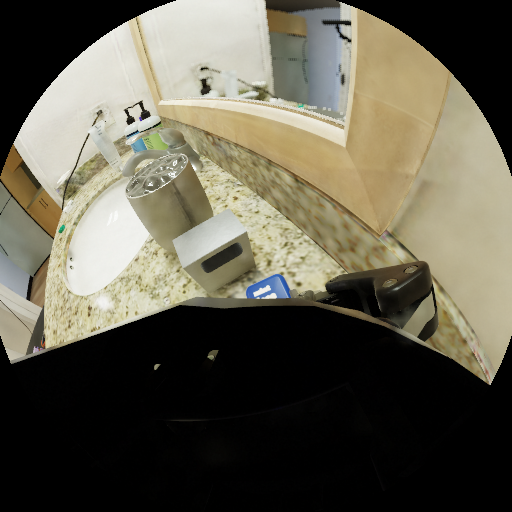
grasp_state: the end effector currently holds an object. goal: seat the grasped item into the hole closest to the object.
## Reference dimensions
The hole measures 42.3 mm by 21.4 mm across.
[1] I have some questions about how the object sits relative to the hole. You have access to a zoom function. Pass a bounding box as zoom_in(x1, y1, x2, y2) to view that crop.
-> zoom_in(180, 200, 310, 330)
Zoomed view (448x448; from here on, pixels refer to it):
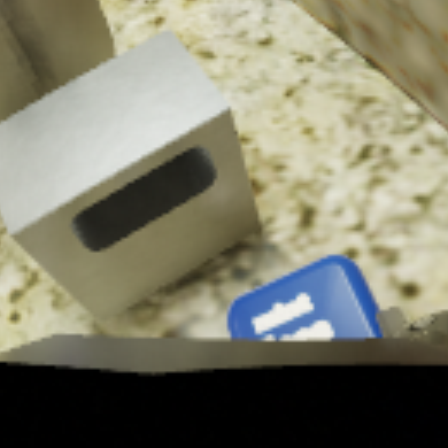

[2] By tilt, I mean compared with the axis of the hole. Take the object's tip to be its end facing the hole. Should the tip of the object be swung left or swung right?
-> It should be swung left.

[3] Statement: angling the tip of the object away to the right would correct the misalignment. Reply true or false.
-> false

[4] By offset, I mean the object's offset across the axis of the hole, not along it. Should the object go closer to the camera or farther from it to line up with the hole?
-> Closer

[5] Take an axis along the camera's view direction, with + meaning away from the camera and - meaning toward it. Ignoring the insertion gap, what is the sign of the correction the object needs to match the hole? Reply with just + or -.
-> -

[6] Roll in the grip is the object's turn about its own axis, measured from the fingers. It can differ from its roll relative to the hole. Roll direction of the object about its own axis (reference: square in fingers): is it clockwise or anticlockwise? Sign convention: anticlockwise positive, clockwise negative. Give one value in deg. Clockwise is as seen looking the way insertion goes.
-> 2

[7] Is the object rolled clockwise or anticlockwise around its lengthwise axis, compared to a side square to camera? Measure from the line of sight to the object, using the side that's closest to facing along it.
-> Anticlockwise

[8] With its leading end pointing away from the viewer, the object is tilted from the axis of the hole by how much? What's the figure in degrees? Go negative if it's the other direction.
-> 3

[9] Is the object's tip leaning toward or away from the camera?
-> It's leaning away from the camera.

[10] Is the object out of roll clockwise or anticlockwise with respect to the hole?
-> Anticlockwise

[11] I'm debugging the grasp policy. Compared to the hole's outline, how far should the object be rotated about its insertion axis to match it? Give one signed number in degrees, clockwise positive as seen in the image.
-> 13°

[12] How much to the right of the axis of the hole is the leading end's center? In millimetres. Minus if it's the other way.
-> 19.9

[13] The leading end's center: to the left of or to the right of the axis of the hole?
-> Right

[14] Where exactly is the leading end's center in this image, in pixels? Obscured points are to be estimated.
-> [289, 281]

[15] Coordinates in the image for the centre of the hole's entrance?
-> [146, 200]

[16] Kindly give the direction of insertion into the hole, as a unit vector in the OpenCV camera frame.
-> [-0.52, -0.70, 0.49]

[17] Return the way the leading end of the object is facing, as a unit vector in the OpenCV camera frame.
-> [-0.29, -0.78, 0.55]

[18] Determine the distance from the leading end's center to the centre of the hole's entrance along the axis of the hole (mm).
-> 38.1 mm

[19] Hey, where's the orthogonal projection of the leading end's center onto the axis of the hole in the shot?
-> [214, 312]

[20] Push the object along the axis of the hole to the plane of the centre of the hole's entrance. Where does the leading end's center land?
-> [217, 178]
